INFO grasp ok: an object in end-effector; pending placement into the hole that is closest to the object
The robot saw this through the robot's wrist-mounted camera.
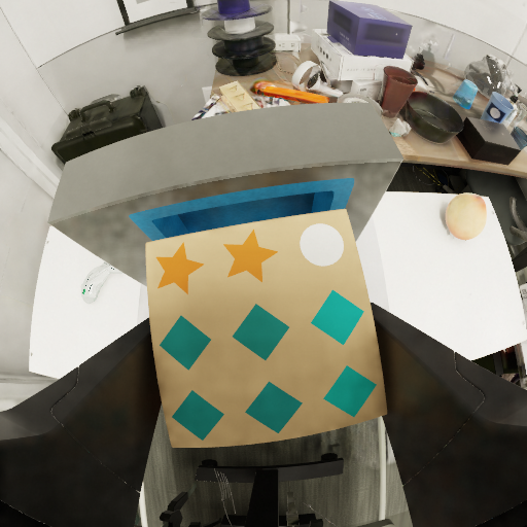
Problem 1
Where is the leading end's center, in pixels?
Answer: (251, 252)

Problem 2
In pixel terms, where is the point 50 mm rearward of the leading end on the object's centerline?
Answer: (273, 389)

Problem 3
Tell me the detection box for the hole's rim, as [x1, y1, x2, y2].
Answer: [149, 189, 336, 276]

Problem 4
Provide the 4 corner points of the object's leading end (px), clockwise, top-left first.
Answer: (144, 239), (347, 205), (315, 261), (197, 279)

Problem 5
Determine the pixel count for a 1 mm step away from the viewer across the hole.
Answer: 1.0

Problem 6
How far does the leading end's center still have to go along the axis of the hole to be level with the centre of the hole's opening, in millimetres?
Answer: 7.1 mm

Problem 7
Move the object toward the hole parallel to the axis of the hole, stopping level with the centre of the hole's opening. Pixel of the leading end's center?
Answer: (249, 235)

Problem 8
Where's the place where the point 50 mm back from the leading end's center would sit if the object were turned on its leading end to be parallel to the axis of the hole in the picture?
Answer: (271, 391)

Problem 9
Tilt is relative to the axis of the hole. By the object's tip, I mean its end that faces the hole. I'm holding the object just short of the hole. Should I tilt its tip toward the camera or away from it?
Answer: Away from the camera.

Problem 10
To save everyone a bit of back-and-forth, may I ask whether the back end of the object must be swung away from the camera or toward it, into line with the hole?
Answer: Toward

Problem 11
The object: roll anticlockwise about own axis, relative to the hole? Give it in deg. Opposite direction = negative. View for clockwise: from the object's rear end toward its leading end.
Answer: -1

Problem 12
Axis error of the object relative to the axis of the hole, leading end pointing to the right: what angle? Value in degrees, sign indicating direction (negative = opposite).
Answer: -1

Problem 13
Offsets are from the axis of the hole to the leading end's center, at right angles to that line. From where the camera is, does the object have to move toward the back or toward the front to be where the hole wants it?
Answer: back

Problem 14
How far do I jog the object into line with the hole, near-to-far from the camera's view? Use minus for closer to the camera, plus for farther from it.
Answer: +7.3 mm
